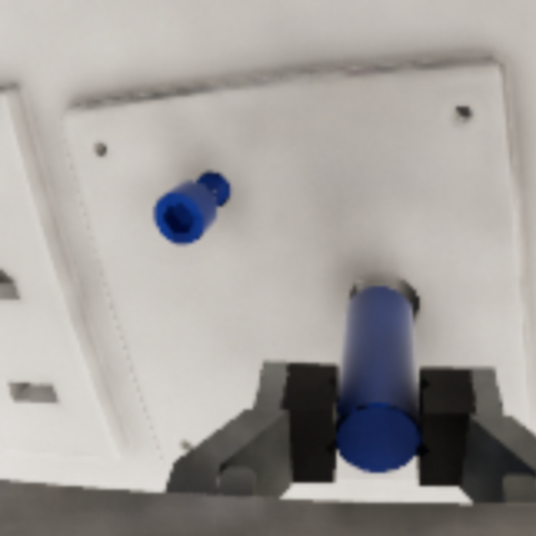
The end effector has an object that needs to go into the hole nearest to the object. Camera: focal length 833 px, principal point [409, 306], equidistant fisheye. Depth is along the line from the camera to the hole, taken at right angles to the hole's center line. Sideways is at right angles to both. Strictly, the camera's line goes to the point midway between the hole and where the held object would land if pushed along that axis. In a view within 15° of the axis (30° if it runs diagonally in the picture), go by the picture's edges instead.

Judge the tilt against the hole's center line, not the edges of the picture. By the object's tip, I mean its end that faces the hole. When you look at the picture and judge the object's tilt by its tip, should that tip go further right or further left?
The tip should go further right.
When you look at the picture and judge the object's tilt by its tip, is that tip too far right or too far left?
The tip is too far left.
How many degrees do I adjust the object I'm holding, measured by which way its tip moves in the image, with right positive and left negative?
11°
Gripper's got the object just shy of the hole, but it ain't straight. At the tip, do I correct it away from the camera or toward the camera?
Toward
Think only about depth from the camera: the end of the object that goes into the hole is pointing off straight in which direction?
Away from the camera
